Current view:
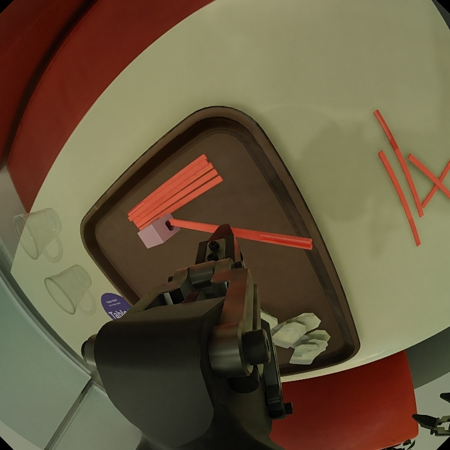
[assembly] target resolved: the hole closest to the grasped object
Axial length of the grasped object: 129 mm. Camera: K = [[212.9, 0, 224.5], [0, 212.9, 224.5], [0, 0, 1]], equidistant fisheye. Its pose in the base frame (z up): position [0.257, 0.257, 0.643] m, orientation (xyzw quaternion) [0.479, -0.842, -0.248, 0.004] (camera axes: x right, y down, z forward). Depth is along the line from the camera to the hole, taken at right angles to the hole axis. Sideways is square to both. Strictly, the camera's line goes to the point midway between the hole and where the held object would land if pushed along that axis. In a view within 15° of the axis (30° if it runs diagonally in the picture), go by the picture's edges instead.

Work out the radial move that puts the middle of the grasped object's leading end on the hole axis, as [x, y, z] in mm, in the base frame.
[-2.4, 0.0, 0.0]
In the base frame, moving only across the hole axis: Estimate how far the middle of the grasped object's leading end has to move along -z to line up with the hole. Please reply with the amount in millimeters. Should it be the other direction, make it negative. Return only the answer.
0
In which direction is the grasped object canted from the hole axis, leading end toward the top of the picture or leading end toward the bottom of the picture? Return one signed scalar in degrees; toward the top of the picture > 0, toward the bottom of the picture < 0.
19.4
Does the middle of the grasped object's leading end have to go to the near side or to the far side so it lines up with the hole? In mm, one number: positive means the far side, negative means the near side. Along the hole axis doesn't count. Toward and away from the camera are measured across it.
0
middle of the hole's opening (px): (169, 225)
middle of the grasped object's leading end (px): (170, 221)
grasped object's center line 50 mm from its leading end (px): (208, 228)
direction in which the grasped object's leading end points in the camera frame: [-0.74, -0.10, 0.66]
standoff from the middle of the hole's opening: 6 mm
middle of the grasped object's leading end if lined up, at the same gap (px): (172, 224)
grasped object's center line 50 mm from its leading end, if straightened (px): (201, 206)
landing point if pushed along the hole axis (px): (168, 223)
